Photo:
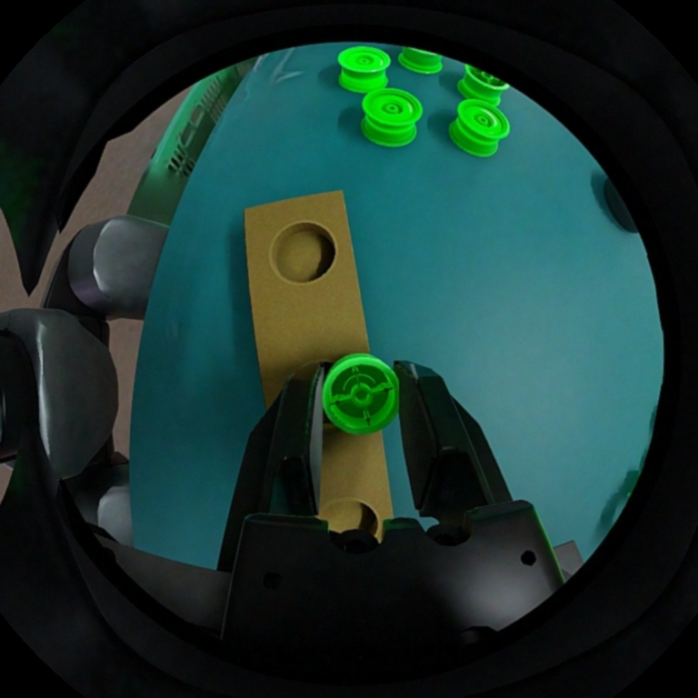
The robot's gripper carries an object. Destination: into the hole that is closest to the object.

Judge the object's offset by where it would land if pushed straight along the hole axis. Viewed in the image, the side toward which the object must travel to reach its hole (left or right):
Left
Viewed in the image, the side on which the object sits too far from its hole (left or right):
Right
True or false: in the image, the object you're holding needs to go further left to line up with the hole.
True
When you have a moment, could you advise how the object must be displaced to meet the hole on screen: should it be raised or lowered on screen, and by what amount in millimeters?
Lowered, 4 mm
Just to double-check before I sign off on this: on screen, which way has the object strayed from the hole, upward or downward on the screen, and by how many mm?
Upward, 4 mm
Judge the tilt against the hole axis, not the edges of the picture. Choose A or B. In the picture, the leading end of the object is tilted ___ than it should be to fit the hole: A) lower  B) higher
B
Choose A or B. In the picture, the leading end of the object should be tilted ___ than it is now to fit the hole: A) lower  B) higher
A
